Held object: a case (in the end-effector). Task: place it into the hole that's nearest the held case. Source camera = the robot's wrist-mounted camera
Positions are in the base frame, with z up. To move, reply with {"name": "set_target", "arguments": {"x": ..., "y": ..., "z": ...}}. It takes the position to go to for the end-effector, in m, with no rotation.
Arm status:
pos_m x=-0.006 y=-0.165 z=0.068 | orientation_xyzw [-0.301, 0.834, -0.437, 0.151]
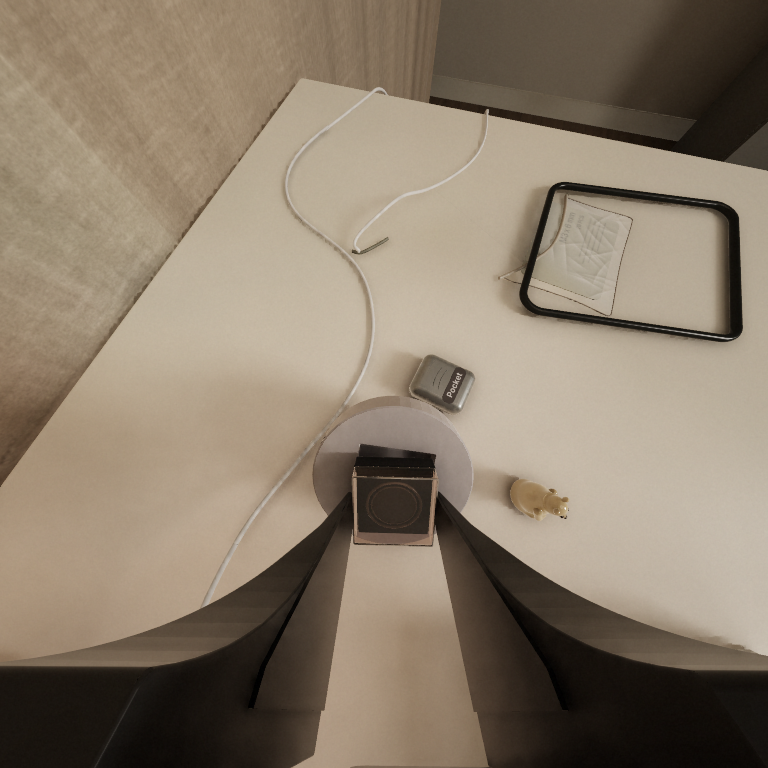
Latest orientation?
[-0.301, 0.834, -0.437, 0.151]
